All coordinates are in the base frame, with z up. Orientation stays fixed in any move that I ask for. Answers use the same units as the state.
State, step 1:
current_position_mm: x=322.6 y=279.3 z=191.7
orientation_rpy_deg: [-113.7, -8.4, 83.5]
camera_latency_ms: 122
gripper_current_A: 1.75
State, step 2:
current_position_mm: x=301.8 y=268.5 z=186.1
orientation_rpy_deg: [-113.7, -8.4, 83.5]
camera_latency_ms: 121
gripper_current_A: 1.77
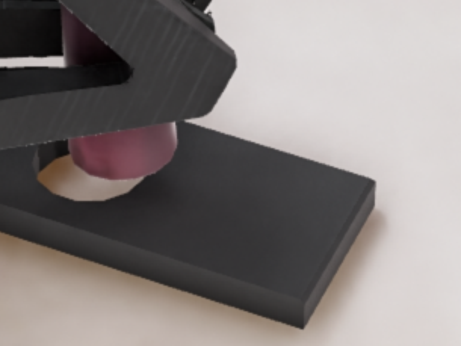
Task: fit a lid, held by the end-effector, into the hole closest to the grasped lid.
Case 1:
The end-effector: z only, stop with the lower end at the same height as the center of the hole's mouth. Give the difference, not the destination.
x=0.0 y=0.0 z=-7.4
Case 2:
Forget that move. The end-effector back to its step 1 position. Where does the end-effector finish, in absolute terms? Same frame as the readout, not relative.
x=322.6 y=279.3 z=191.7
